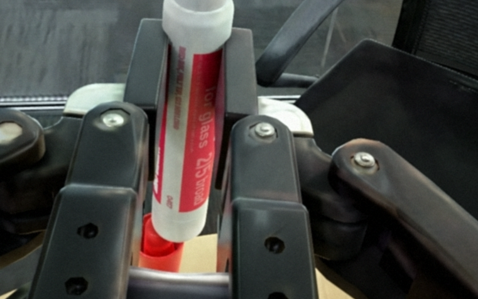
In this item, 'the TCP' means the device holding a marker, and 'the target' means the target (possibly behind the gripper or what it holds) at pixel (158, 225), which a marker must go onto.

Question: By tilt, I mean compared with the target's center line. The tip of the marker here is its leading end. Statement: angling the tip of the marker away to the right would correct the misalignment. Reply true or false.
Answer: true

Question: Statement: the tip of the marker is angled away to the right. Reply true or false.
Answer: false

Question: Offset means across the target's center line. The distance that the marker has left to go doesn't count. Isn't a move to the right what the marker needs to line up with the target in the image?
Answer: No

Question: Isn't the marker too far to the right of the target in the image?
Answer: Yes

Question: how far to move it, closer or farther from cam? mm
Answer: closer, 0.9 mm

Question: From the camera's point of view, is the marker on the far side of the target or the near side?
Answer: The far side

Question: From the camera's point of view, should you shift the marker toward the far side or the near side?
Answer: The near side
